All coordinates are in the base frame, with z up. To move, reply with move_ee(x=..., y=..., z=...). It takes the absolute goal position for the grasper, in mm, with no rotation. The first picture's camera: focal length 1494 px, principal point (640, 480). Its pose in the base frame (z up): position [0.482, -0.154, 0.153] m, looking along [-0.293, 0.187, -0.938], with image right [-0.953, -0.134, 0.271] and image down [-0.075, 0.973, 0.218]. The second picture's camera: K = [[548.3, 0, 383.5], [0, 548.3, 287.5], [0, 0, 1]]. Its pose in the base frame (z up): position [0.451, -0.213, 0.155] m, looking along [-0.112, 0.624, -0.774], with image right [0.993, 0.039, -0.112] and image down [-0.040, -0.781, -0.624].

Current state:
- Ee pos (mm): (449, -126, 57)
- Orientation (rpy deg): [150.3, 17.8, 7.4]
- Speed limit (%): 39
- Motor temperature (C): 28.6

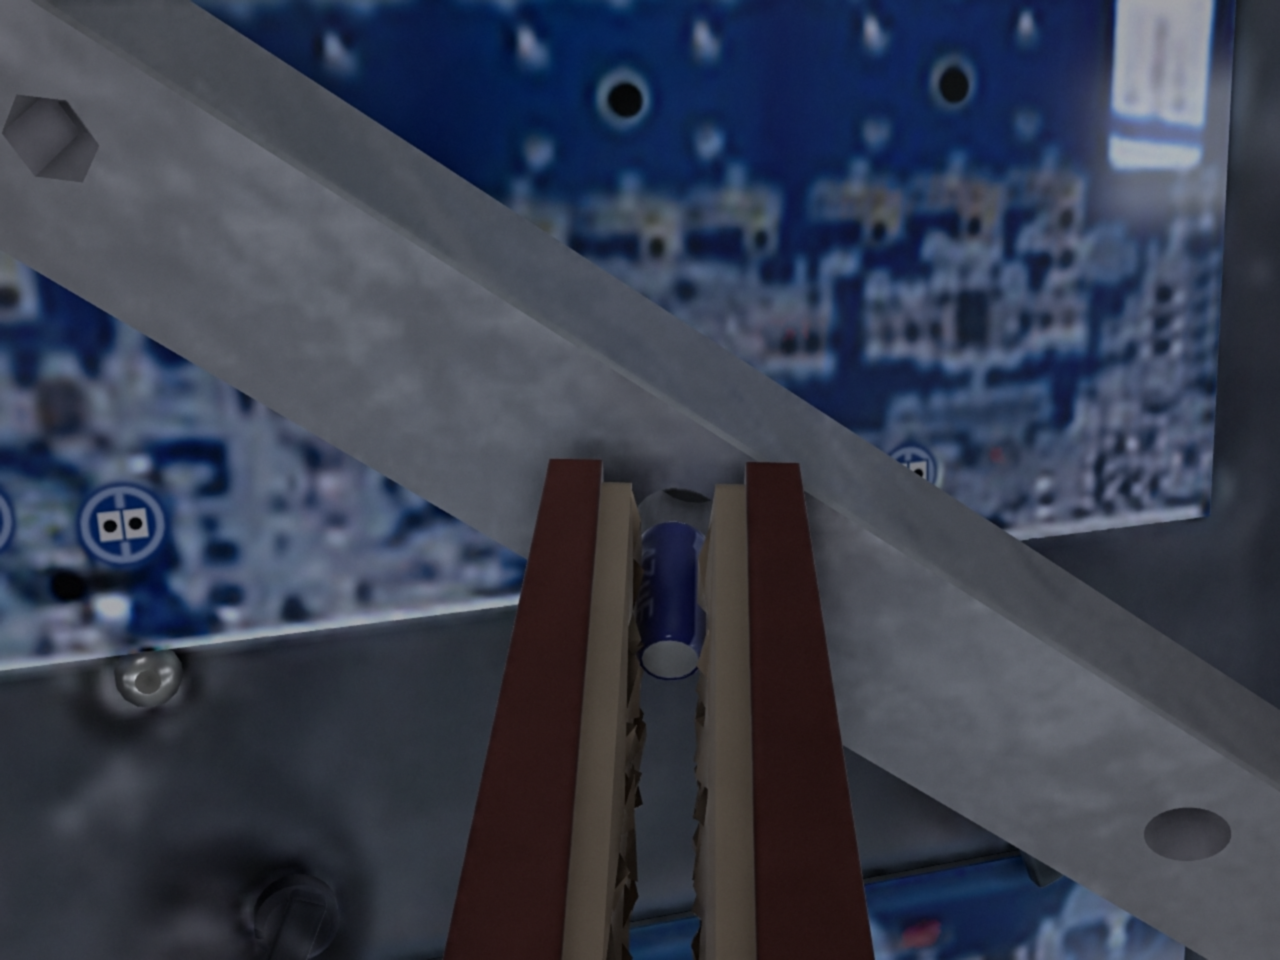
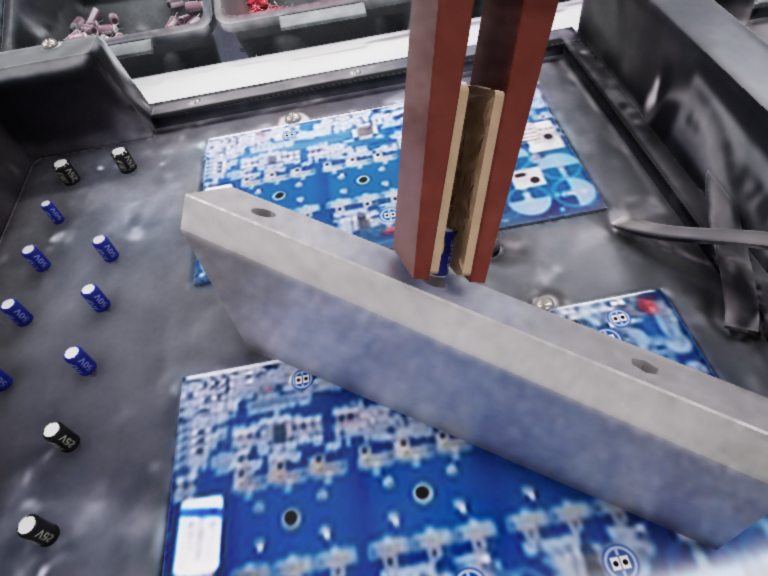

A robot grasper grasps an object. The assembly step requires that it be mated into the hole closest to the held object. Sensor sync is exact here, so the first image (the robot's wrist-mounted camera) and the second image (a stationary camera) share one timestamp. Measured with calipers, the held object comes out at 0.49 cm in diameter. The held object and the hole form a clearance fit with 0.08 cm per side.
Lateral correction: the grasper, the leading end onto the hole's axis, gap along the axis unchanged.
move_ee(x=449, y=-126, z=57)
